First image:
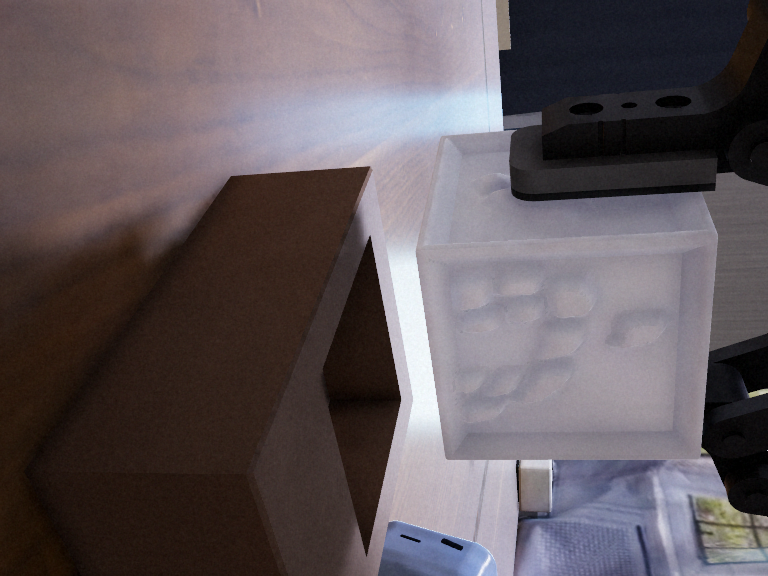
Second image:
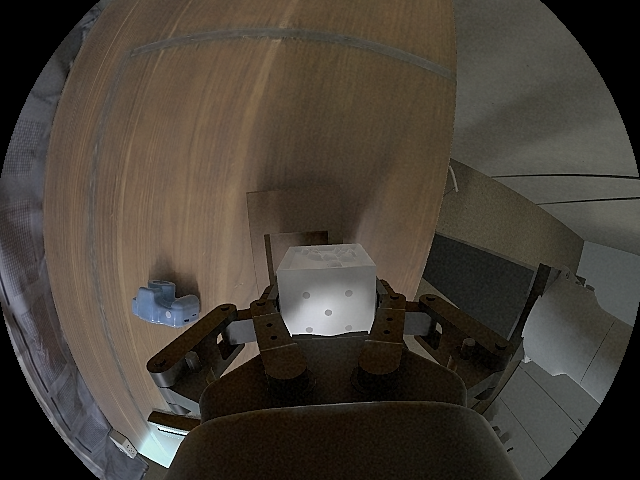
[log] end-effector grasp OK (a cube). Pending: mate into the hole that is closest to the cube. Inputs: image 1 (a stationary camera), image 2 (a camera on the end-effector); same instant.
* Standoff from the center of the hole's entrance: 19.8 mm
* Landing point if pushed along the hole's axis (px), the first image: x=357, y=294
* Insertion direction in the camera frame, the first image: [-0.97, 0.04, 0.22]
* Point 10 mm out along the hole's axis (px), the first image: x=409, y=389
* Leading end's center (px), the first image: x=442, y=291
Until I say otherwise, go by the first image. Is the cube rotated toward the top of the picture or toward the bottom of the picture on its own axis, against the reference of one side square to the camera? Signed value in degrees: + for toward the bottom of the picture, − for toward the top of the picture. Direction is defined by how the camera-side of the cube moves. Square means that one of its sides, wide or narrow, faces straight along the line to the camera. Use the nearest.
+33
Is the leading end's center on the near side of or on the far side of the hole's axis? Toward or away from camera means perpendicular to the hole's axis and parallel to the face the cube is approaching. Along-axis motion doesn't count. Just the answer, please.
Near side
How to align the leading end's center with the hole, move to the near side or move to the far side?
Far side
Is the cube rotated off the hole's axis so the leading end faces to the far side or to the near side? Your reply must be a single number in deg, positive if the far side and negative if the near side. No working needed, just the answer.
-1
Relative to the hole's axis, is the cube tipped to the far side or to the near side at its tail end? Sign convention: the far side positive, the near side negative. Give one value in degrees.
+1
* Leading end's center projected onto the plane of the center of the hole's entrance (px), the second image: x=325, y=270
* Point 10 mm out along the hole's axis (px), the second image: x=297, y=267
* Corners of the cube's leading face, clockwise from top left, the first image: x=440, y=134, x=461, y=319, x=445, y=461, x=414, y=250
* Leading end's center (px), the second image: x=326, y=278
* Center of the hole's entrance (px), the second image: x=298, y=263
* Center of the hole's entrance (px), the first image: x=368, y=389
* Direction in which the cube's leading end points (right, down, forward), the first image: [-0.98, 0.04, 0.20]
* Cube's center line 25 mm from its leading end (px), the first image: x=555, y=286
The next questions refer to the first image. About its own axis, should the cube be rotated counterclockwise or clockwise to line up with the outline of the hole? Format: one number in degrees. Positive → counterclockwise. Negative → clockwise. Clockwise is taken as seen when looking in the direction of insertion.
+1
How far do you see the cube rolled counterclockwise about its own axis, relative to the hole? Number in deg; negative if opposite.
-1
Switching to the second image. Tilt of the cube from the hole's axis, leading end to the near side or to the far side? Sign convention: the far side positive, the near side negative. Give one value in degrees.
-1
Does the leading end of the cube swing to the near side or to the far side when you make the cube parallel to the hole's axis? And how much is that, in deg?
1° to the far side
